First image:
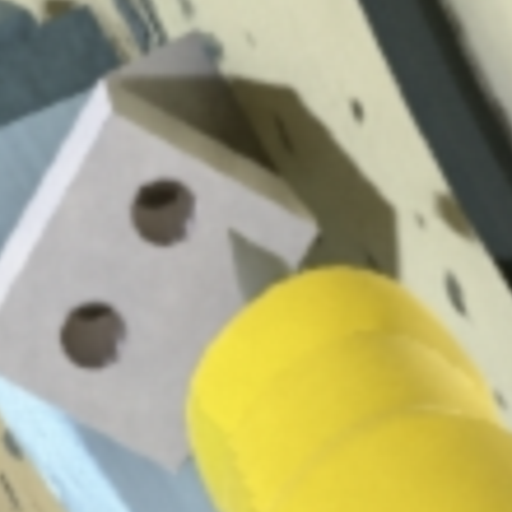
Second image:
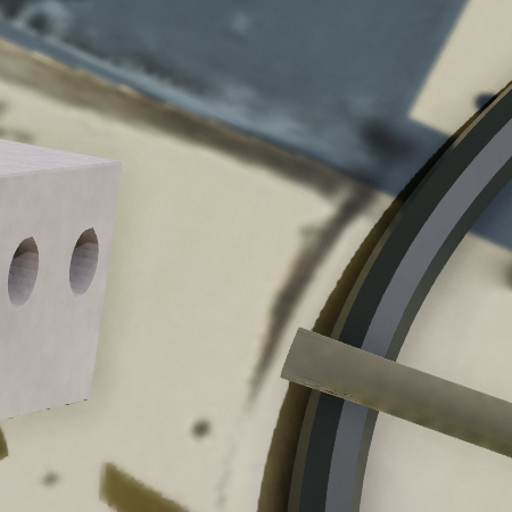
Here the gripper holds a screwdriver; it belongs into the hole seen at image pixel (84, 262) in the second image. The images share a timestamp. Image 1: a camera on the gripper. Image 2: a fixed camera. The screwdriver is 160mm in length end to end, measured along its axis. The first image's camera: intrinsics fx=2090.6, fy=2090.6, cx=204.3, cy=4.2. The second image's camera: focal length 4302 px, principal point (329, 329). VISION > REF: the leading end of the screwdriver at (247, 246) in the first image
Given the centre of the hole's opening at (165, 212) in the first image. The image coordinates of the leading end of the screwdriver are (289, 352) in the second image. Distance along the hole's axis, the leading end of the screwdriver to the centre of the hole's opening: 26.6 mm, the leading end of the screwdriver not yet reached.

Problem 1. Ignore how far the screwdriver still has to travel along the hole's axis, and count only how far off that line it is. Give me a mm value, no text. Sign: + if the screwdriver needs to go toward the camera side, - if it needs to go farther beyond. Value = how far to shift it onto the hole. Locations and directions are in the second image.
5.0
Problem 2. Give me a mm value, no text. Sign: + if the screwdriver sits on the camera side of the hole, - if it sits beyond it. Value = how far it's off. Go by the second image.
-5.0
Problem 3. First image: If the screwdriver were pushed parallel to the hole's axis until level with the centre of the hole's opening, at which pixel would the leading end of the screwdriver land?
(226, 209)
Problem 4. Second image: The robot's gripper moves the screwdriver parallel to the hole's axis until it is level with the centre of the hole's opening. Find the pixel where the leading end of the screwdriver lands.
(90, 312)
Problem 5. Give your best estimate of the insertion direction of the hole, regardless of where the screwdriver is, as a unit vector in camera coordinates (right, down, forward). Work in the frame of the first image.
[-0.08, -0.06, 1.00]
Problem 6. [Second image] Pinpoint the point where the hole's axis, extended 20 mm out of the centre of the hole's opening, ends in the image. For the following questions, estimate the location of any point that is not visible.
(234, 292)
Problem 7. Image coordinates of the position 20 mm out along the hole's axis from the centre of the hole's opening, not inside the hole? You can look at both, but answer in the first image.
(175, 240)
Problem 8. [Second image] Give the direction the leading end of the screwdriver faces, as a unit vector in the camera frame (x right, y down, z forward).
[-0.87, -0.30, 0.39]
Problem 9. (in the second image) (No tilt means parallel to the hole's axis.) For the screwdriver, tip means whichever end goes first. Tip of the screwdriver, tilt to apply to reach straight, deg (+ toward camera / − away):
3.6°
